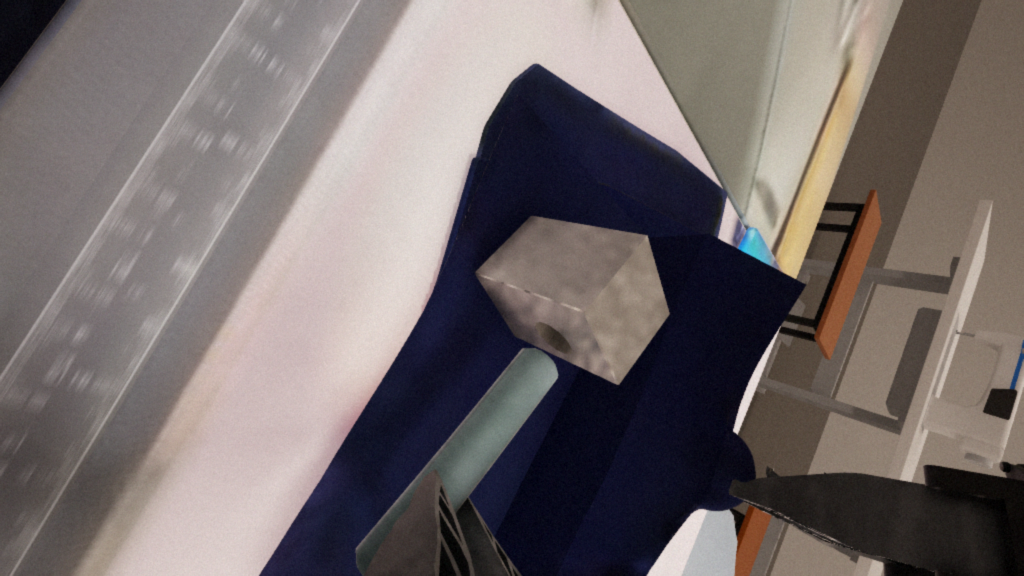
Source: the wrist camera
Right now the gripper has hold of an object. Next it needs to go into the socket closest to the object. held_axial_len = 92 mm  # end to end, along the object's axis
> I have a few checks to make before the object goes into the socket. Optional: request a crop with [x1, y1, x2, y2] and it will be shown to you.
[390, 280, 620, 510]
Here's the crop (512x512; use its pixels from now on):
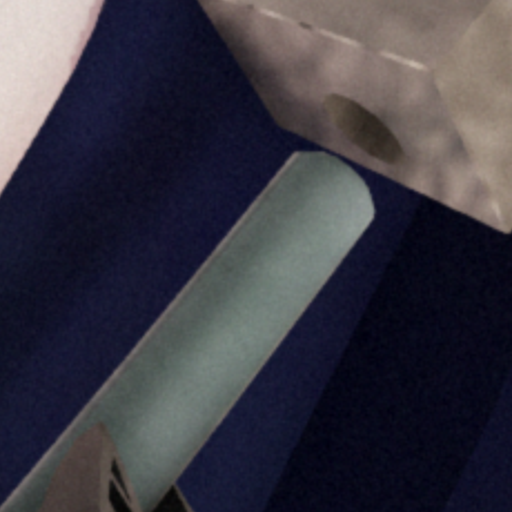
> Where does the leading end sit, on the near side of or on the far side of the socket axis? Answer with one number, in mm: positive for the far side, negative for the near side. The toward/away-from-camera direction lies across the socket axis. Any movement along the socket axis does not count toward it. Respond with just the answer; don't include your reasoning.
-0.8
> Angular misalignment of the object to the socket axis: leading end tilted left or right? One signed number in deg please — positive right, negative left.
-0.8
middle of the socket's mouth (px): [363, 129]
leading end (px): [342, 174]
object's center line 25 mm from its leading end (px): [254, 285]
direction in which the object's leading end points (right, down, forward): [0.62, -0.68, 0.39]
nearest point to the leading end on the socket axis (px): [332, 167]
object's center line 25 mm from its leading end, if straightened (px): [252, 284]
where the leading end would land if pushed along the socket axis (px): [374, 136]
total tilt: 2.0°
